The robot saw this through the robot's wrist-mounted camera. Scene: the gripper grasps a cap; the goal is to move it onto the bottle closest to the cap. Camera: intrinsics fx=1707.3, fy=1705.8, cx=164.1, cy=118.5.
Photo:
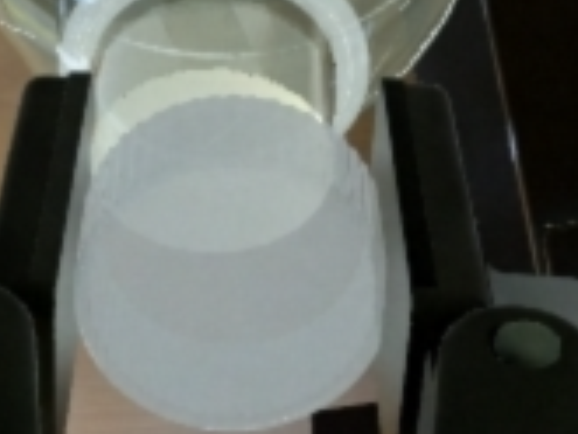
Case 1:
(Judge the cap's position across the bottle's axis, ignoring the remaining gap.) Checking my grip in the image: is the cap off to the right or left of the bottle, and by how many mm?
Right, 2 mm
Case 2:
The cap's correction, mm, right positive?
-2 mm
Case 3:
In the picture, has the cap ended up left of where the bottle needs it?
No
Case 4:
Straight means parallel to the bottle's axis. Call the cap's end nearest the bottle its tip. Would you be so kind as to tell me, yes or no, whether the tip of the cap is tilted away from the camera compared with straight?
Yes
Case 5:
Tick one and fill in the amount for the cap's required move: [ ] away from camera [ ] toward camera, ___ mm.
Toward camera, 4 mm
